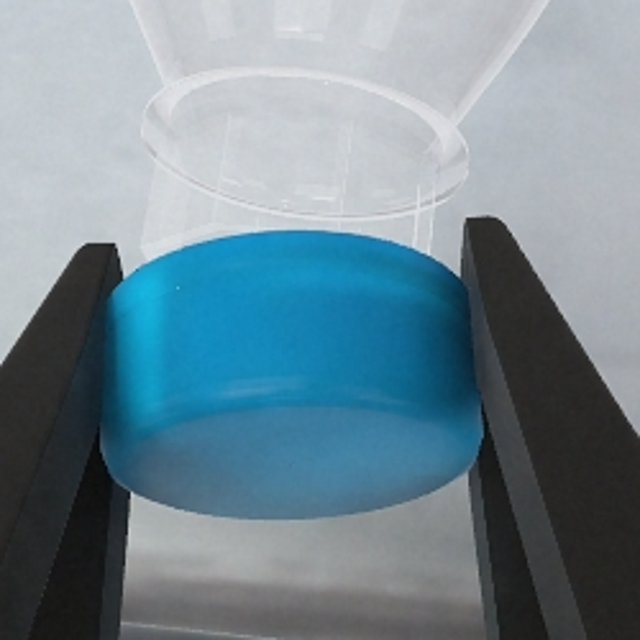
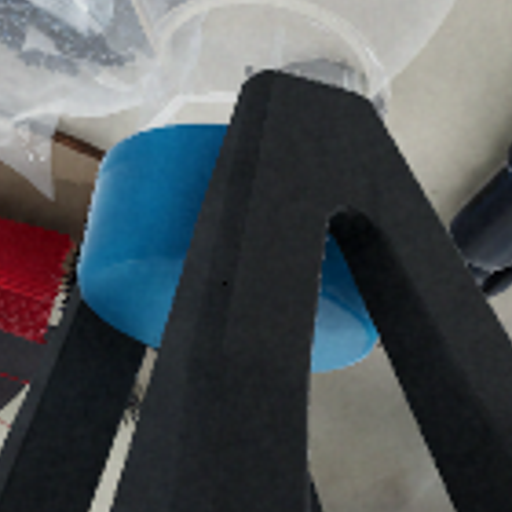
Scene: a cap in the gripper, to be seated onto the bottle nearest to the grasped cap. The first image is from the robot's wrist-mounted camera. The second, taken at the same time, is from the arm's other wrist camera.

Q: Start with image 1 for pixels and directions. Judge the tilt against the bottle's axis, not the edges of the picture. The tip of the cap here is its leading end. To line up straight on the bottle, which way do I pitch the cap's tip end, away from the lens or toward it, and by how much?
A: Toward the lens, 8°
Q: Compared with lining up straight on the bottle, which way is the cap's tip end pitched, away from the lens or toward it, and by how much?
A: Away from the lens, 8°
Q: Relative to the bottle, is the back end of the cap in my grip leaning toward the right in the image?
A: Yes
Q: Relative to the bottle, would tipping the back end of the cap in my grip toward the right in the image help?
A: No
